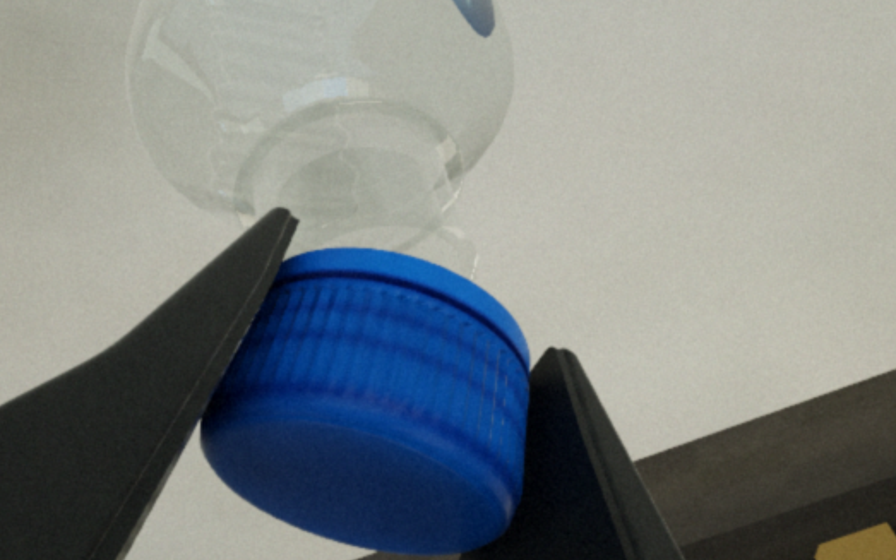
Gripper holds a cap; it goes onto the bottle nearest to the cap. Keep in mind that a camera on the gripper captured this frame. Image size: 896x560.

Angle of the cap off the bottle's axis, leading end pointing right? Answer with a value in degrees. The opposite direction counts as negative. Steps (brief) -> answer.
Leading end at (385, 341)
10 mm back along its center line: (364, 426)
If it were straight, that would be at (404, 427)
The difference has a component of 38.5 px left
At about 9.89 px/mm, that's 38.5 / 9.89 = 3.9 mm
Its rear end leans asin(3.9 / 10) = 23° that way, so its leading end points right
Answer: 23

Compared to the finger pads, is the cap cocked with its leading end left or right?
left

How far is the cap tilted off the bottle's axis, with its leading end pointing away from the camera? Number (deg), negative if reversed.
4

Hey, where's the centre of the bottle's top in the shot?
(373, 288)

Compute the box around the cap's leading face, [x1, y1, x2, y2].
[250, 246, 530, 415]

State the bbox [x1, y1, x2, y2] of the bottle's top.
[262, 212, 477, 349]

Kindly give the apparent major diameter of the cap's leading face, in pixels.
286 px

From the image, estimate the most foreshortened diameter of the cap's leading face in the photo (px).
158 px

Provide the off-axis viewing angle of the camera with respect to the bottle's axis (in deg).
55 degrees

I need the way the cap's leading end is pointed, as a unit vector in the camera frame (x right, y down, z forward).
[0.21, -0.64, 0.74]

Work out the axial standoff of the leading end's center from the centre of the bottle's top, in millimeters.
7.7 mm

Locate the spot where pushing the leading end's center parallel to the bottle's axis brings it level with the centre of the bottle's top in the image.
(372, 286)
